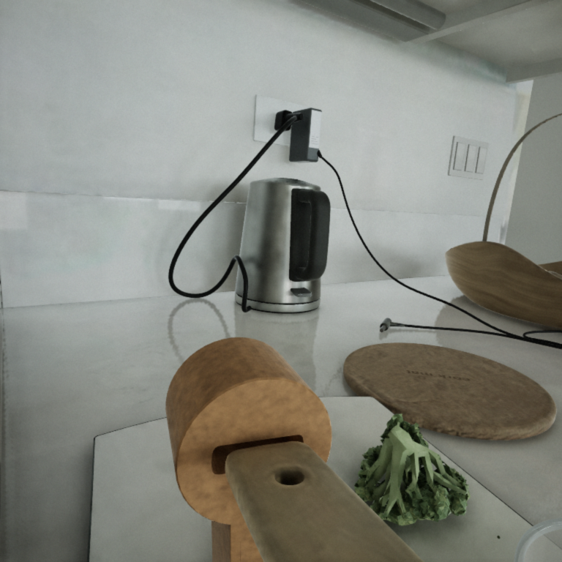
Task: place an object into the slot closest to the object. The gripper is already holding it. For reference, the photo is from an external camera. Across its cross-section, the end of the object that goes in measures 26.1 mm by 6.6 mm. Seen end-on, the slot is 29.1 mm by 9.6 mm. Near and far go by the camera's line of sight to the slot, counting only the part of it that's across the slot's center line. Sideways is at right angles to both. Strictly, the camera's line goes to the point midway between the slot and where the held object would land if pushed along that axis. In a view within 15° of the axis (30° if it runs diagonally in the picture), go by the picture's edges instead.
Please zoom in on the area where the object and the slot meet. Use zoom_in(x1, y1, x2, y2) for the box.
zoom_in(110, 312, 360, 562)
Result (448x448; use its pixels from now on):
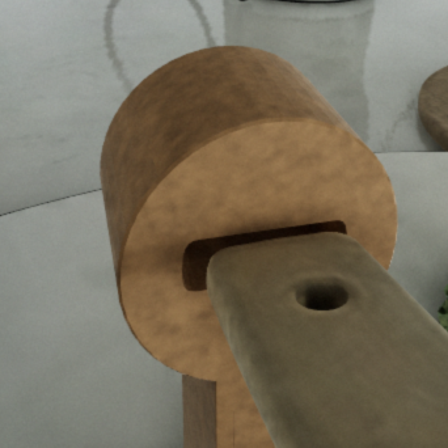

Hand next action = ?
Swing the object's tail end 5 deg left and 8 deg away from the camera, pivoting on its leading end. Shift the object 1.3 mm left and 2.4 mm away from the camera. Then push it straight in.

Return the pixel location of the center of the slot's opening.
(267, 255)

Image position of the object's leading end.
(275, 253)

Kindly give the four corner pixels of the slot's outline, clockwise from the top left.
(182, 242), (348, 218), (344, 267), (180, 294)

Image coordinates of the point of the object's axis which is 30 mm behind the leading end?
(350, 359)

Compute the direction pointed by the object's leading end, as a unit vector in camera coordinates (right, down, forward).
[-0.35, -0.06, 0.93]

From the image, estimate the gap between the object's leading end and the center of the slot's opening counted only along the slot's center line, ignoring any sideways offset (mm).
3.7 mm

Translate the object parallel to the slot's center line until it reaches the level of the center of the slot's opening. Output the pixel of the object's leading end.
(269, 240)

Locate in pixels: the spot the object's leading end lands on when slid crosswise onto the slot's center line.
(273, 268)

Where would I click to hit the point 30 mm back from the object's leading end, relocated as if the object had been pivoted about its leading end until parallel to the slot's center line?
(345, 393)
